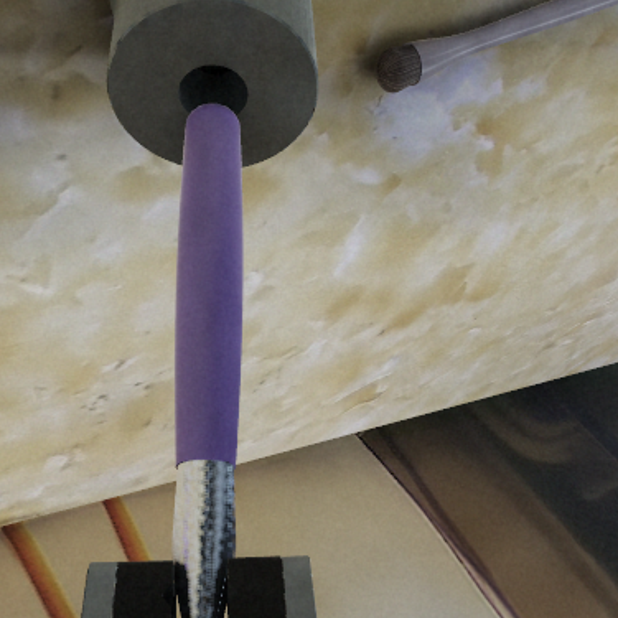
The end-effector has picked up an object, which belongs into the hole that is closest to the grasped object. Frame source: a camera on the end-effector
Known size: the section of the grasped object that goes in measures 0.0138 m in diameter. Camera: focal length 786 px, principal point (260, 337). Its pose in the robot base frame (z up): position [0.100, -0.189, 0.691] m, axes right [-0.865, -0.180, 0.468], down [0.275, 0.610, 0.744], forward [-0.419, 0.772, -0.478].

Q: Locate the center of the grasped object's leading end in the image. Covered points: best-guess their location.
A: (213, 111)

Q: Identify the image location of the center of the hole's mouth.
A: (213, 94)

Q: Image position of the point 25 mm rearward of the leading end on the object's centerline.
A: (211, 199)

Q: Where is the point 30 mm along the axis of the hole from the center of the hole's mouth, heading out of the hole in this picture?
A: (211, 180)

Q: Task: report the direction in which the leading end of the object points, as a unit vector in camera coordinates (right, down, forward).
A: [-0.01, -0.91, 0.42]

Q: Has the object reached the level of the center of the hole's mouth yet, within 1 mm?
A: No

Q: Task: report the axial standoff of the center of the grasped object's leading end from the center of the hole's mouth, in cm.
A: 1.18

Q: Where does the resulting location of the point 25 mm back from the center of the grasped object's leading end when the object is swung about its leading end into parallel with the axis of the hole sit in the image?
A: (211, 187)

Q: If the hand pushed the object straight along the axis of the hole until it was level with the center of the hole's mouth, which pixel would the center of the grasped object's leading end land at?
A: (214, 79)

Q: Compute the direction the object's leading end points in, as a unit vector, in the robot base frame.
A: [-0.42, -0.23, -0.88]

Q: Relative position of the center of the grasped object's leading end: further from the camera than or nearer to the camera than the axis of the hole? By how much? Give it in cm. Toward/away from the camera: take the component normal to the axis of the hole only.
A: 0.45 cm nearer

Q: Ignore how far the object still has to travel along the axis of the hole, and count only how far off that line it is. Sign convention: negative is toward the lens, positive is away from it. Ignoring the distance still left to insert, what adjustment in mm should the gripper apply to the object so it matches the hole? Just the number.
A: 4.5

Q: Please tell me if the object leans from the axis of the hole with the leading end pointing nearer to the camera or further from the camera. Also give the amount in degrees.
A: 9° nearer

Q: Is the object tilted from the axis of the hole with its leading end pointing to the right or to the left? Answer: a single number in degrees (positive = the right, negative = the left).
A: 0
